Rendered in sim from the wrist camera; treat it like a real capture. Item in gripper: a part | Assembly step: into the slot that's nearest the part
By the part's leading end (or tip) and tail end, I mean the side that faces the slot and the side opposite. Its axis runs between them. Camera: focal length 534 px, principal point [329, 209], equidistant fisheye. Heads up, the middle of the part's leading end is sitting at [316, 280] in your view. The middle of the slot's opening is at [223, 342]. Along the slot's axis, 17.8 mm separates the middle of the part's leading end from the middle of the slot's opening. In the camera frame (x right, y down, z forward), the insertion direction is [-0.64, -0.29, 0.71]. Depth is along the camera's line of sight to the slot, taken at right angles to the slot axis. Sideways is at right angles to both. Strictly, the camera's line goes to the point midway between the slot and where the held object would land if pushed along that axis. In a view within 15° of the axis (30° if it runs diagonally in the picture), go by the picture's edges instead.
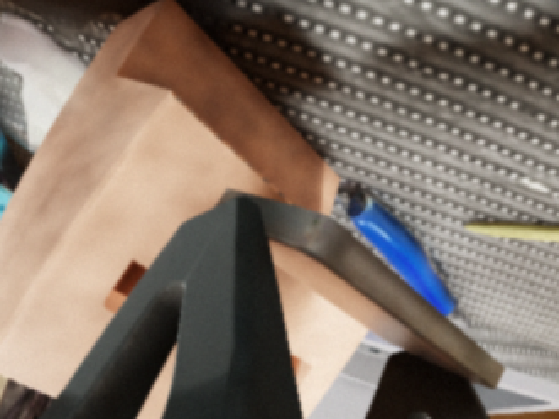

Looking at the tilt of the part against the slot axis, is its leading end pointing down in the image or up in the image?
Down

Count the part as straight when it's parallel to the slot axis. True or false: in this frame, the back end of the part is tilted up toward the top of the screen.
True

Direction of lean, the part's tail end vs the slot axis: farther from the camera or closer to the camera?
Closer

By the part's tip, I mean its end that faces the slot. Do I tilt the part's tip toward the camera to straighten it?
Yes.

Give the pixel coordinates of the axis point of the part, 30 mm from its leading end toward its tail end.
[438, 328]

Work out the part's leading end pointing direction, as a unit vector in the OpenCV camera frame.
[-0.63, -0.15, 0.76]

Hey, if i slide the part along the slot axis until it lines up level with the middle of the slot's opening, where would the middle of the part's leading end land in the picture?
[264, 247]

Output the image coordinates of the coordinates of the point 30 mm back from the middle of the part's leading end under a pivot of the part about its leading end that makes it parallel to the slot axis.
[437, 353]
